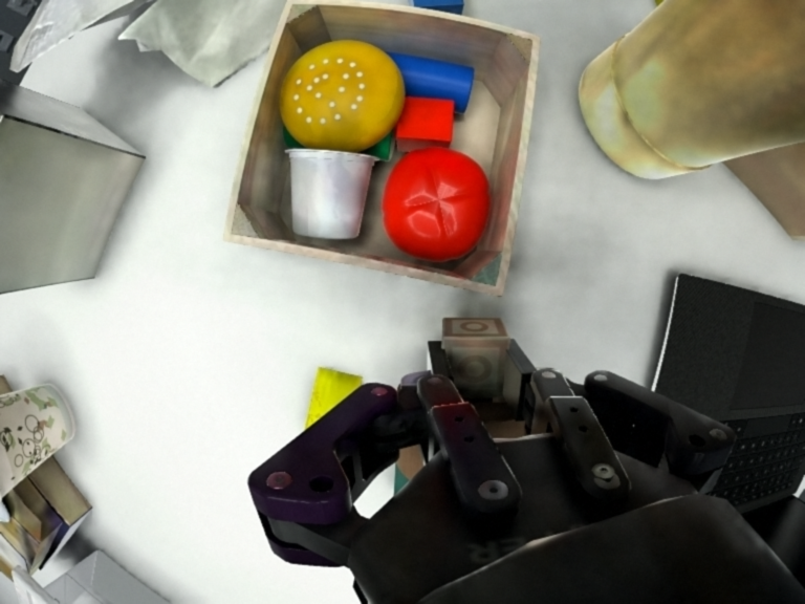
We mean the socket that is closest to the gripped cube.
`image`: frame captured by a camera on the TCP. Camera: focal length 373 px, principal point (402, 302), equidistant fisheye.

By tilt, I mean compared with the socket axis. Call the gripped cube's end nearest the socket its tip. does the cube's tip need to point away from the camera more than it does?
no
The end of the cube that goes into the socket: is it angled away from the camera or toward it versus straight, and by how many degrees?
Away from the camera, 7°
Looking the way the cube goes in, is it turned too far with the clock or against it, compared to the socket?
With it
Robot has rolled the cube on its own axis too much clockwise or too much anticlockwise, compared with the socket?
clockwise
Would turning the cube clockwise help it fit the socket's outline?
No.
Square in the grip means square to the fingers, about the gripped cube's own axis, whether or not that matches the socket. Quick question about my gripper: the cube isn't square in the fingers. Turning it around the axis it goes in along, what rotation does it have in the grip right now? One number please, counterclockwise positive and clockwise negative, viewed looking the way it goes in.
-7°
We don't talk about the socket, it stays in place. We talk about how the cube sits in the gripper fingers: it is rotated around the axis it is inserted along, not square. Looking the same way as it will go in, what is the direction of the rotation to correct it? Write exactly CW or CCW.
CCW
